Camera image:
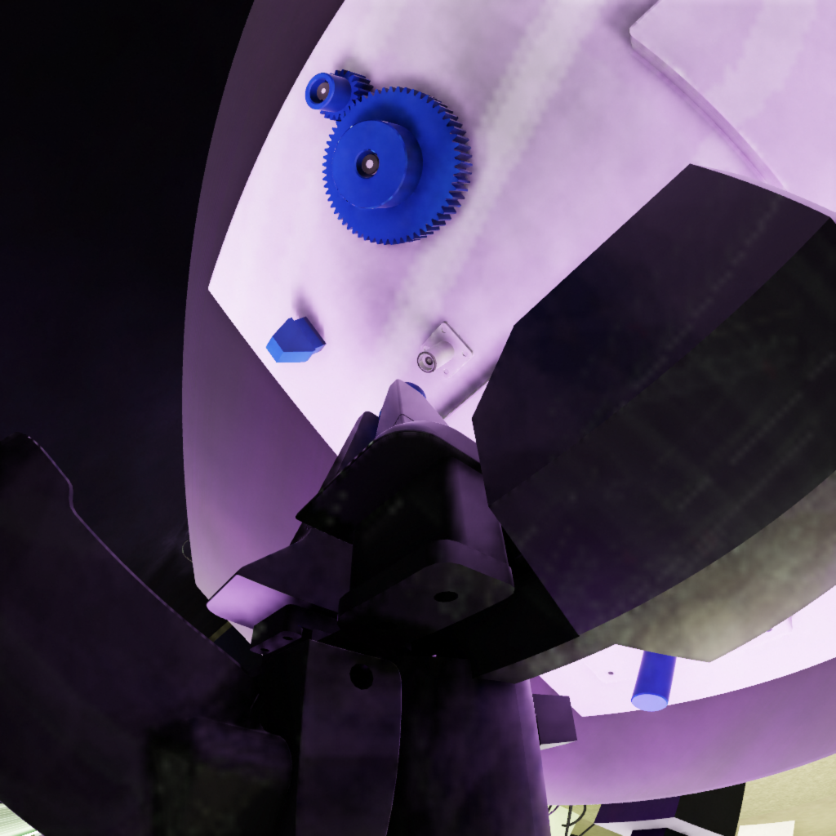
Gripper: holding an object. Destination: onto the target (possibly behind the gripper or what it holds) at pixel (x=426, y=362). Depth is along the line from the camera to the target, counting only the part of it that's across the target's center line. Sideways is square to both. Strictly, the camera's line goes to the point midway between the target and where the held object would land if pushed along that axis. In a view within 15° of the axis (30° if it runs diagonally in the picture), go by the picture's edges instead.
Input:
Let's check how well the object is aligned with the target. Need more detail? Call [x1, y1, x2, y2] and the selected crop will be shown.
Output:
[360, 330, 470, 440]
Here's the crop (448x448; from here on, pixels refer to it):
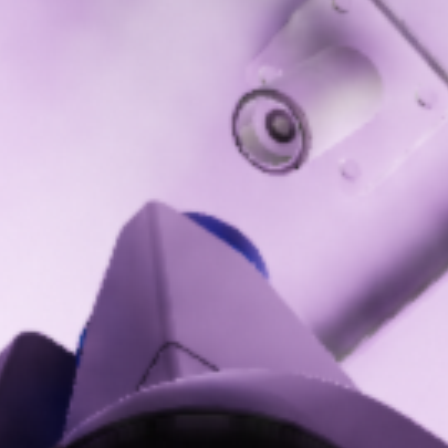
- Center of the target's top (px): x=268, y=133
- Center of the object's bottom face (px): x=190, y=283
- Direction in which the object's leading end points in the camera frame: [0.15, -0.48, 0.86]
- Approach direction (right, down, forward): [0.52, -0.41, 0.75]
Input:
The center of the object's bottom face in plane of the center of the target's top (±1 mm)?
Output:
No
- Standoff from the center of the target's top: 14 mm
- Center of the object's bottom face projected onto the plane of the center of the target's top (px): x=271, y=227
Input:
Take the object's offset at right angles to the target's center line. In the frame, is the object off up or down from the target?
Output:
down
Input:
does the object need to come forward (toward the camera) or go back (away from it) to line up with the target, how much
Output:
forward, 6 mm
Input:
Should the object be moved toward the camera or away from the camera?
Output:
toward the camera
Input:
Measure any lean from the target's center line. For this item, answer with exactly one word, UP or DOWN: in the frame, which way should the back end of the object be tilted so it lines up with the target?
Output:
UP
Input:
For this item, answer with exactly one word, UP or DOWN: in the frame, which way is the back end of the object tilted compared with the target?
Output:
DOWN
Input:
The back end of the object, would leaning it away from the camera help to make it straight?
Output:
Yes
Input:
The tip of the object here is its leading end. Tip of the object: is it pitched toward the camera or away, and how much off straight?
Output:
Away, 18°
